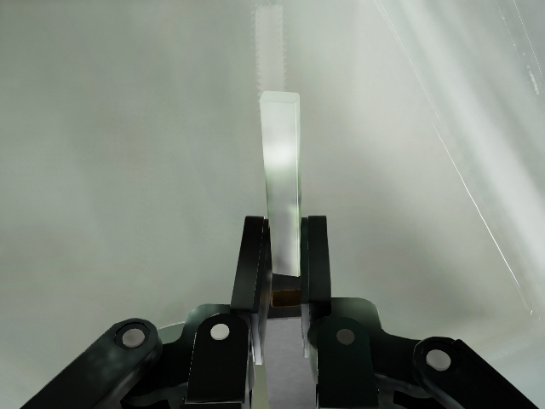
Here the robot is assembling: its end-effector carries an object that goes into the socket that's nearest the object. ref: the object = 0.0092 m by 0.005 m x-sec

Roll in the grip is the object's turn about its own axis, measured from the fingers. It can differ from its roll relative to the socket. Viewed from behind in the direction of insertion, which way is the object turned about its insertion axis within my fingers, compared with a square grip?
Clockwise

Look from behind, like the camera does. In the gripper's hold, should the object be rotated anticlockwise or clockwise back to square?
It should be rotated anticlockwise by 11 degrees.

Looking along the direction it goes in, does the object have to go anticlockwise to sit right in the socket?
Yes

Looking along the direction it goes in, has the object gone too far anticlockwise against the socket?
No

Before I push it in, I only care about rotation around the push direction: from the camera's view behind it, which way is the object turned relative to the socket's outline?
Clockwise

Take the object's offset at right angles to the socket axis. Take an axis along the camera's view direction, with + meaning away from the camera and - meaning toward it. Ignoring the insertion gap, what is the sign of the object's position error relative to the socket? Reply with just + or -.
+

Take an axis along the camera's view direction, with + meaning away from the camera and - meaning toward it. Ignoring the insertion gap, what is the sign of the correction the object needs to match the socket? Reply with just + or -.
-

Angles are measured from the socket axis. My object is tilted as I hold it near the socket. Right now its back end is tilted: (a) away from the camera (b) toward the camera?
b
